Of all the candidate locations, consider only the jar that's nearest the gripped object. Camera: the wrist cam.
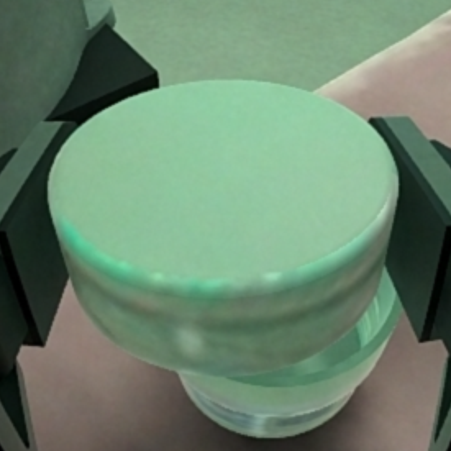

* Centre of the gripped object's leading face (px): (225,246)
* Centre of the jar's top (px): (276,262)
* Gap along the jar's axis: 8 mm
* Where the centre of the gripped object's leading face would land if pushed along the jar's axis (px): (226,269)
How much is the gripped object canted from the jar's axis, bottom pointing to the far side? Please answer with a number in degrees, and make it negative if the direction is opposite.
-11
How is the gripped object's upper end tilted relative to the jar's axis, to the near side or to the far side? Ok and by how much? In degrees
11° to the far side
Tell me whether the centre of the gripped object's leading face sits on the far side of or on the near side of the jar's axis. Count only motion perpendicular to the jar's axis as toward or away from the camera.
Near side
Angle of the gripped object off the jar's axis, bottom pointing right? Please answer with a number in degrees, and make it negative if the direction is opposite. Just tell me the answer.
1
